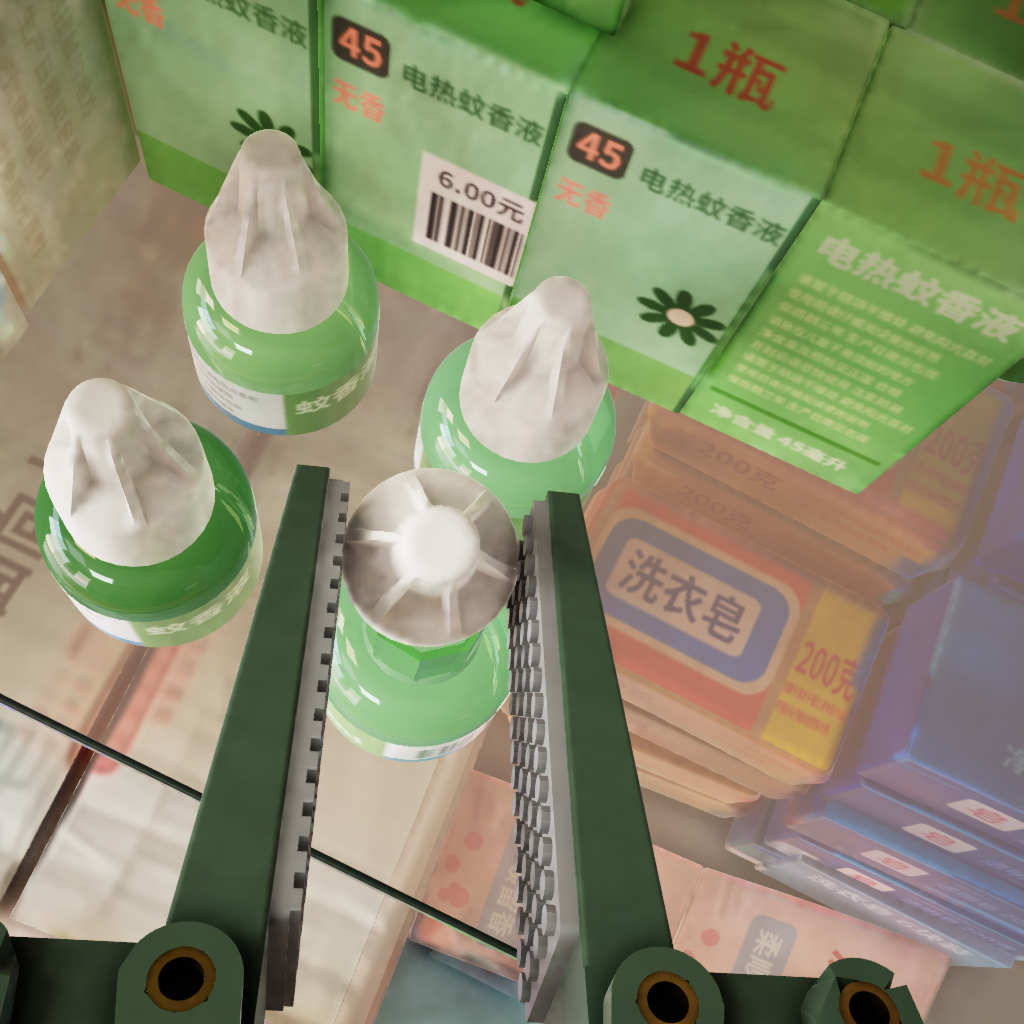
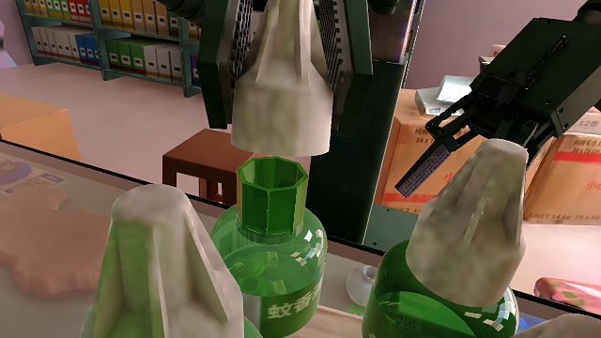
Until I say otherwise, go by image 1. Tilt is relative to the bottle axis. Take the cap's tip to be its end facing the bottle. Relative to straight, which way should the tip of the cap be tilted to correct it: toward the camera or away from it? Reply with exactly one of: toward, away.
toward
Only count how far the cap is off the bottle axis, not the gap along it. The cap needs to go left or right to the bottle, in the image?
Right
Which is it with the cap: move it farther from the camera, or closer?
Move it closer to the camera, 2.7 mm.
